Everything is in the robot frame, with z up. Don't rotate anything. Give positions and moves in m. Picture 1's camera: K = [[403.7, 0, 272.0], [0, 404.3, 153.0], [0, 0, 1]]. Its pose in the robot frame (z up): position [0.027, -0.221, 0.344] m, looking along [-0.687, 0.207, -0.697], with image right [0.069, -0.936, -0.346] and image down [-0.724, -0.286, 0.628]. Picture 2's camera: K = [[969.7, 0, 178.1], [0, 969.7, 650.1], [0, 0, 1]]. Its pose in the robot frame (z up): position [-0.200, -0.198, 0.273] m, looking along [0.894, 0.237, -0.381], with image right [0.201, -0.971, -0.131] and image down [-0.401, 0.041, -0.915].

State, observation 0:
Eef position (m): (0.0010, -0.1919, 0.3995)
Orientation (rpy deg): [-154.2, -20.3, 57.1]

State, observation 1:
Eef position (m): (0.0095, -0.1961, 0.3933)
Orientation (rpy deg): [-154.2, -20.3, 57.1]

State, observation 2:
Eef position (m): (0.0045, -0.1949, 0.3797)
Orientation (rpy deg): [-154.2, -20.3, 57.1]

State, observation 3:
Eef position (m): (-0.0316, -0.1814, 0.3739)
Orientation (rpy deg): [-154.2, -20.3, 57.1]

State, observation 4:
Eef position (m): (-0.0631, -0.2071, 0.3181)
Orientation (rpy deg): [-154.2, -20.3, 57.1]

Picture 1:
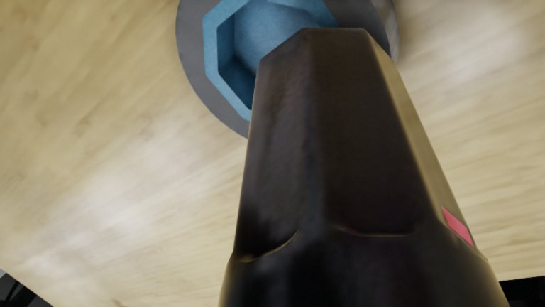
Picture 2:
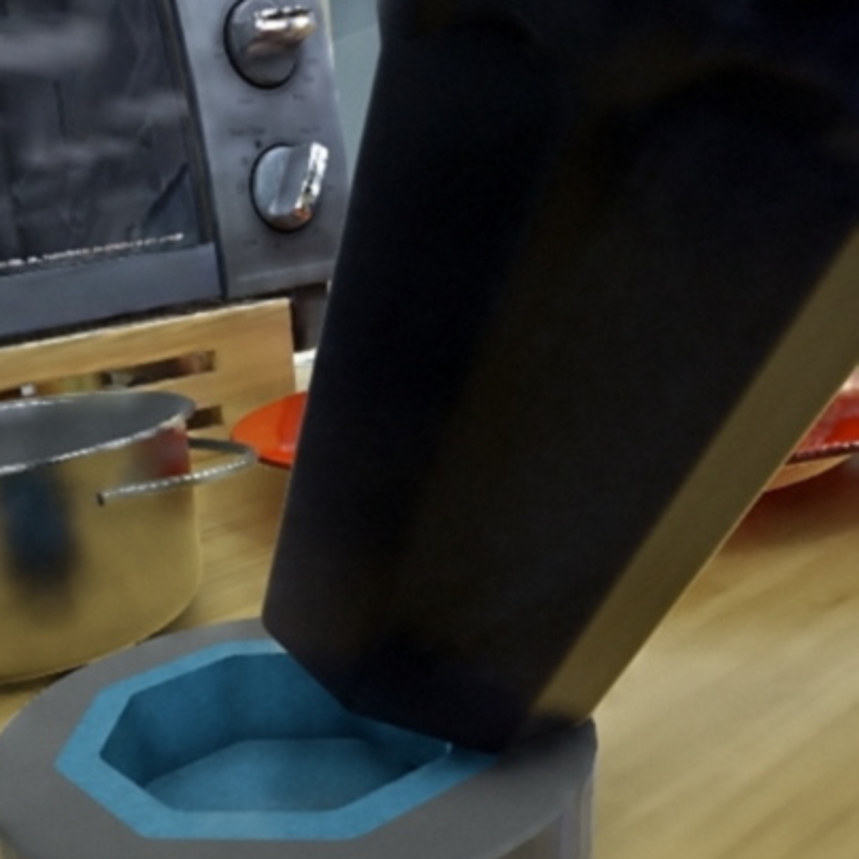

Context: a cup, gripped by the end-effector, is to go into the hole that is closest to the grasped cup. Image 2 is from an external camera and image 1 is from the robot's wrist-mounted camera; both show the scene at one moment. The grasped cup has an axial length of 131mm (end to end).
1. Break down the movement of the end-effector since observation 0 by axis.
(-0.0641, -0.0152, -0.0814)
